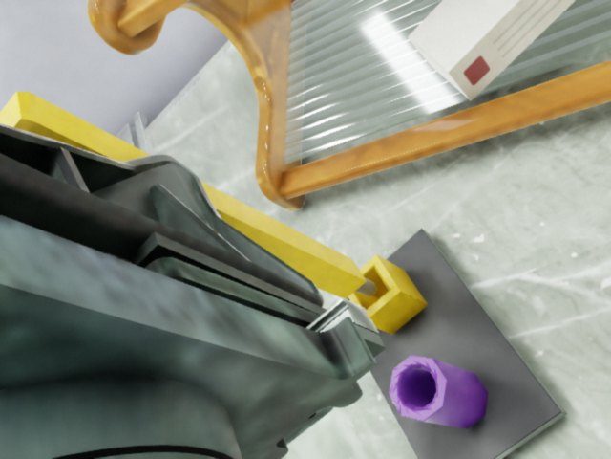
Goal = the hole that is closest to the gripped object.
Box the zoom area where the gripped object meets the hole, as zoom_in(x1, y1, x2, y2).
zoom_in(320, 250, 420, 350)
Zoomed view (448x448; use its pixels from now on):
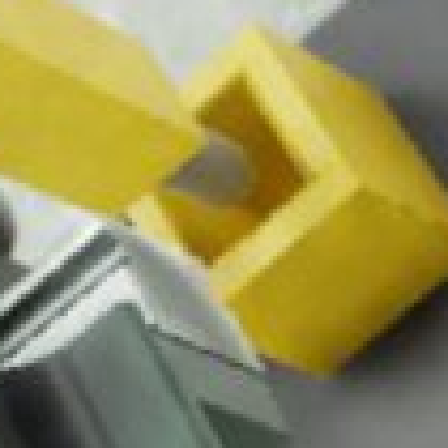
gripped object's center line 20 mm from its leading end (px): [141, 138]
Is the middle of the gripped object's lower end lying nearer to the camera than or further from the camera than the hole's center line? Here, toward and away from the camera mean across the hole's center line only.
nearer
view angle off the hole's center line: 35°
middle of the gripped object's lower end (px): [232, 180]
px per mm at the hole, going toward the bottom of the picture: 8.7
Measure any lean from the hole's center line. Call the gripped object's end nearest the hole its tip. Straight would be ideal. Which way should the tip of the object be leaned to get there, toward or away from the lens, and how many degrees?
Toward the lens, 2°
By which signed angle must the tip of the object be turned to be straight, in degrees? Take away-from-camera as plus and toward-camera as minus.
-2°
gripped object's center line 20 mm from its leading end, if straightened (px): [136, 135]
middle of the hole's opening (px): [222, 172]
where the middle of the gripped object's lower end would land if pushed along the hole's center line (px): [238, 183]
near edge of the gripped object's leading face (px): [255, 191]
